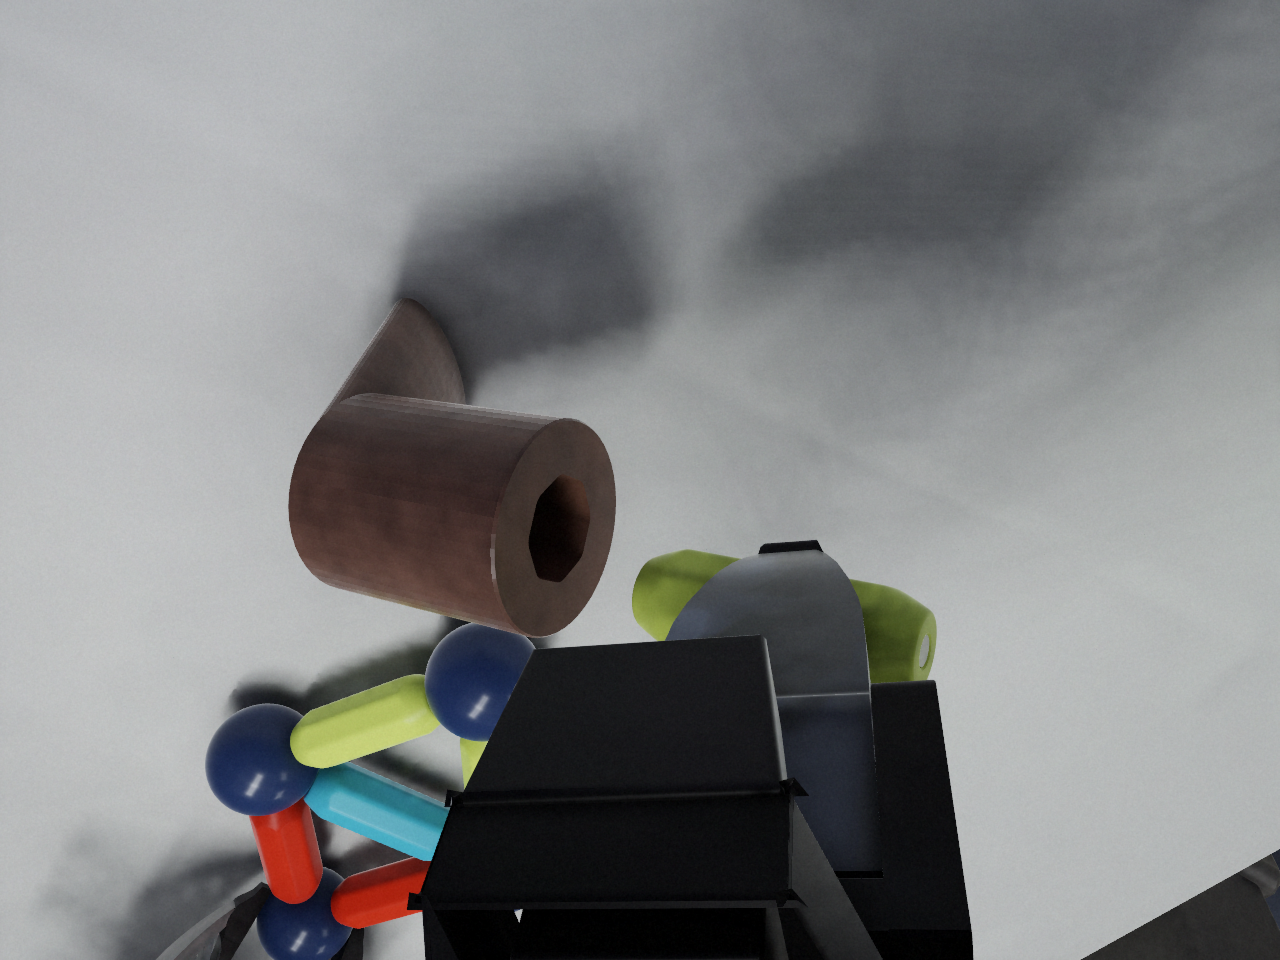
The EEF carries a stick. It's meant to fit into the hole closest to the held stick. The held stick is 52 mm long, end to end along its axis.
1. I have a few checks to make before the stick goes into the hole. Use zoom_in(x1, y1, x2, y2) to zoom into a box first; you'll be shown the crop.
zoom_in(390, 340, 940, 890)
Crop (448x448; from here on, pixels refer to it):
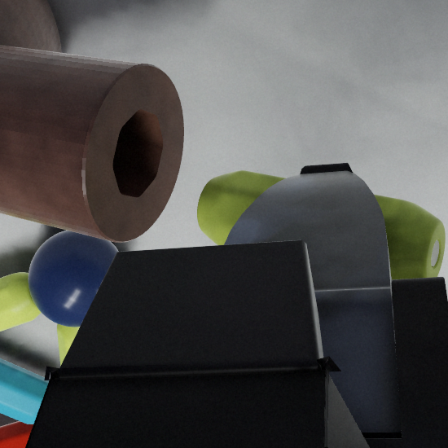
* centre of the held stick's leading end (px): (211, 205)
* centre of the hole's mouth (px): (139, 153)
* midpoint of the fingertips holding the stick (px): (304, 220)
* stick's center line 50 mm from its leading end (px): (425, 251)
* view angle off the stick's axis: 60 degrees
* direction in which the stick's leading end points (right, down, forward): [-0.84, -0.12, 0.53]
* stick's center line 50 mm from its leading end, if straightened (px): (429, 252)
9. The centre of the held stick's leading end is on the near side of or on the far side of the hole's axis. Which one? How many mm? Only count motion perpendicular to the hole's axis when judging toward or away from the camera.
far side, 5.4 mm
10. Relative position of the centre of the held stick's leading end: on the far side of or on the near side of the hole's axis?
far side
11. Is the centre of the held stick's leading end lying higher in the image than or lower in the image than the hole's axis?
lower
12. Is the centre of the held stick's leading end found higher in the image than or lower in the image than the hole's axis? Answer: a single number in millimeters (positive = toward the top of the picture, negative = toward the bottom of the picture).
-8.3
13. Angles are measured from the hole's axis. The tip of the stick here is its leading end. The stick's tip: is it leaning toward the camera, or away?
away
